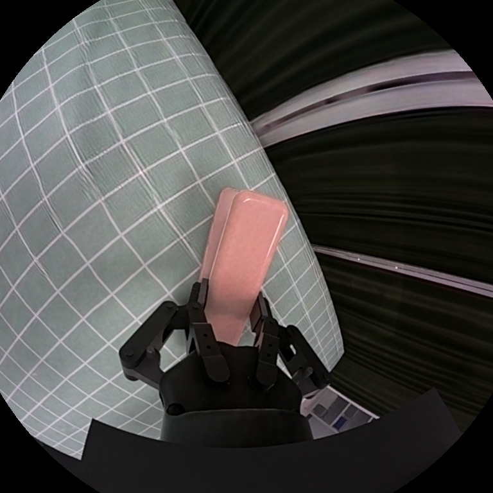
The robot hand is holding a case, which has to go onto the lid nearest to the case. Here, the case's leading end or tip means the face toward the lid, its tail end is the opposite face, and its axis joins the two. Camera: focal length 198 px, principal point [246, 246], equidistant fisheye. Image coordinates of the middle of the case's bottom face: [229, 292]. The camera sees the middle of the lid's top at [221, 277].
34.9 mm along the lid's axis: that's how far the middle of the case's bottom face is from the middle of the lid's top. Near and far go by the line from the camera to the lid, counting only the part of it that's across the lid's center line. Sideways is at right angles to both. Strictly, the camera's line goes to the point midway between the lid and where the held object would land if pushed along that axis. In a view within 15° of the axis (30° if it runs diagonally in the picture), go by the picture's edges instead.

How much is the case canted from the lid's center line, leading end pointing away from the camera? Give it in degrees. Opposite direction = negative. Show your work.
Leading end at [229, 292]
20 mm back along its center line: [230, 304]
If it were straight, that would be at [239, 300]
The difference has a component of 4.0 px toward the camera
At about 0.89 px/mm, that's 4.0 / 0.89 = 4.5 mm
Its tail end leans asin(4.5 / 20) = 13° that way, so its leading end points away from the camera
=> +13

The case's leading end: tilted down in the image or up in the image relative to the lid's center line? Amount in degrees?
up, 23°

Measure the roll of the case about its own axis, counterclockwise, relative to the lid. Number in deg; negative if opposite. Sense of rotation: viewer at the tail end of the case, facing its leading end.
+1
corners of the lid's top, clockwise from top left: [222, 184], [258, 198], [222, 348], [187, 350]
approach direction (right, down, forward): [-0.53, -0.15, 0.83]
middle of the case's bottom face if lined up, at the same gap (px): [236, 287]
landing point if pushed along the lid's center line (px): [214, 281]
